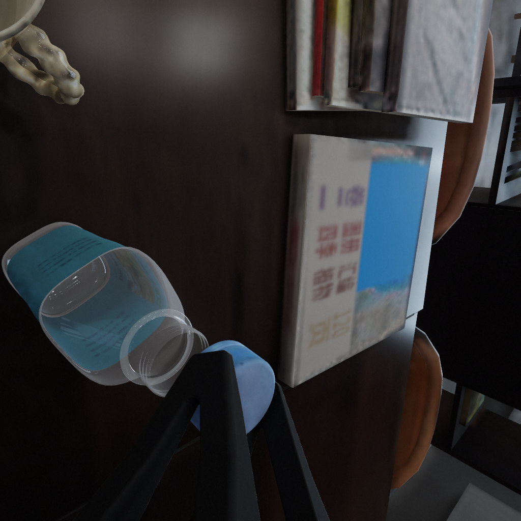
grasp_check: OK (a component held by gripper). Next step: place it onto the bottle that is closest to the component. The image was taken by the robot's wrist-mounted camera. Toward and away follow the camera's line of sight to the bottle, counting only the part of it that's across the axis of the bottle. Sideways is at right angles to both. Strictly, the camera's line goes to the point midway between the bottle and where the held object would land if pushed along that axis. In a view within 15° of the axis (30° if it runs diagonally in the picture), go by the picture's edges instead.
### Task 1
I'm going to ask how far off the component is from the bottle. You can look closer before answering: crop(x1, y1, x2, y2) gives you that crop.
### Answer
crop(100, 280, 270, 450)
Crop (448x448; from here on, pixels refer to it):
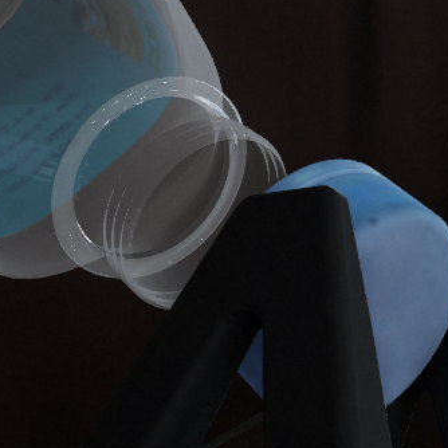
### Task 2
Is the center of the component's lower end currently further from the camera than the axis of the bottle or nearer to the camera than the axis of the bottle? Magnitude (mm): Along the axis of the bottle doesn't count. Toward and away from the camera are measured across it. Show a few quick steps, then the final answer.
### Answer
Leading end at [305, 262], bottle at [213, 222]
Gap along the axis ≈ 13.8 mm
Pushed straight on, it lands at [248, 220]
Its miss has a component of 26.9 px further from the camera
Scale that way ≈ 5.09 px/mm
Offset = 26.9 / 5.09 = 5.3 mm
=> further, 5.3 mm
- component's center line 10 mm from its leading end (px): [349, 301]
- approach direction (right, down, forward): [-0.68, -0.22, 0.70]
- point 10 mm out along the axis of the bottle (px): [253, 253]
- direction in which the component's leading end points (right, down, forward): [-0.65, -0.27, 0.71]
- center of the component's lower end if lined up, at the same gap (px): [269, 266]
